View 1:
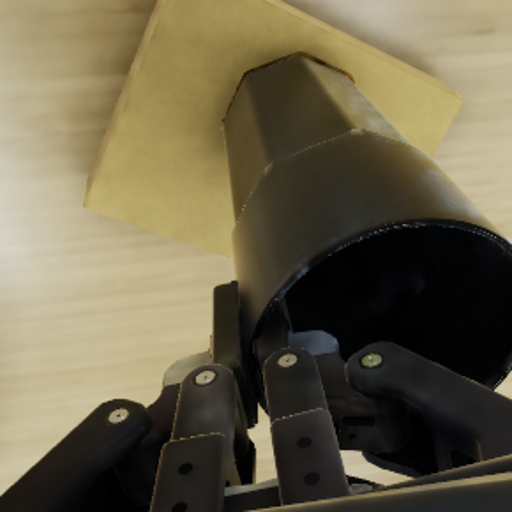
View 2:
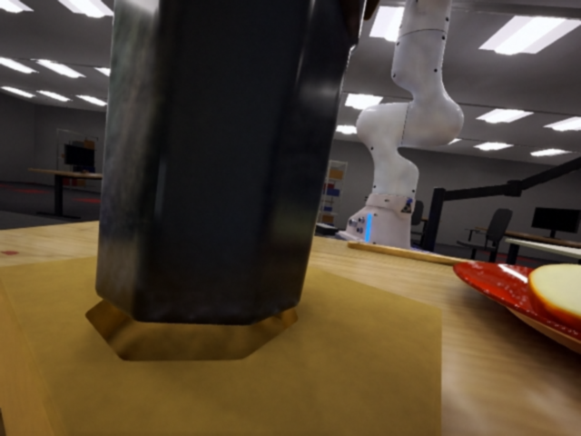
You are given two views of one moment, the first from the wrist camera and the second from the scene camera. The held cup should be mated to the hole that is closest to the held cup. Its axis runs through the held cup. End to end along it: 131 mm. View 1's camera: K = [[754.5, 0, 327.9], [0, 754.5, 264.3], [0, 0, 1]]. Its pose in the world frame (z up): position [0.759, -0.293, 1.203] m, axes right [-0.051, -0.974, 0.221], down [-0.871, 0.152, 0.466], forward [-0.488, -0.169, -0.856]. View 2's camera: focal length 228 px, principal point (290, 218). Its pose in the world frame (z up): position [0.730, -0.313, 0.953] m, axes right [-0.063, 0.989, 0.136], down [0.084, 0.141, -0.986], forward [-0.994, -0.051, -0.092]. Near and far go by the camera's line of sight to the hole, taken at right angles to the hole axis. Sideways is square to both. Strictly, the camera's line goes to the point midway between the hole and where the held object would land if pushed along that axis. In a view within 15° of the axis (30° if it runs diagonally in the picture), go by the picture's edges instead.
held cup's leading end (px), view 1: (292, 122)
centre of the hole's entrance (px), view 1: (295, 126)
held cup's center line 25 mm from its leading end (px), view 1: (306, 152)
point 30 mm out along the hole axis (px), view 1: (311, 152)
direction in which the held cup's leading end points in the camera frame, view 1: [-0.24, -0.58, 0.78]
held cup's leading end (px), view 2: (211, 290)
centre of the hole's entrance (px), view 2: (207, 298)
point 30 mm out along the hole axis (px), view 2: (217, 205)
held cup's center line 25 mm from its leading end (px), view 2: (222, 209)
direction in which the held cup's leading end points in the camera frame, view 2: [-0.13, 0.99, -0.05]
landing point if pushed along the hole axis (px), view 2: (209, 303)
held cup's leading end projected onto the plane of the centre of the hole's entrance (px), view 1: (290, 118)
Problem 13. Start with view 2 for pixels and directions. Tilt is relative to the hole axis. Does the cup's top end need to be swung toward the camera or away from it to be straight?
The top end needs to be swung toward the camera.
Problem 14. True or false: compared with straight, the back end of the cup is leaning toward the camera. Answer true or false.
false
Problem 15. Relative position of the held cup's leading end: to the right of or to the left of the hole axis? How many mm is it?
1 mm right
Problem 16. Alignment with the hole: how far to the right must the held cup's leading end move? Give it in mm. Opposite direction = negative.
-1
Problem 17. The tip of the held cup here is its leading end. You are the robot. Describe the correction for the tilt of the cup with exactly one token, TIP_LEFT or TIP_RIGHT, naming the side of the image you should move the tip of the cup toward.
TIP_RIGHT
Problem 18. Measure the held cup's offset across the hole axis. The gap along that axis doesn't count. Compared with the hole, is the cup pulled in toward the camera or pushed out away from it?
Pulled in
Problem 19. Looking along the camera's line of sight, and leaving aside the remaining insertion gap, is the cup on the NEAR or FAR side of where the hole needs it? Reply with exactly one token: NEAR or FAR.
NEAR
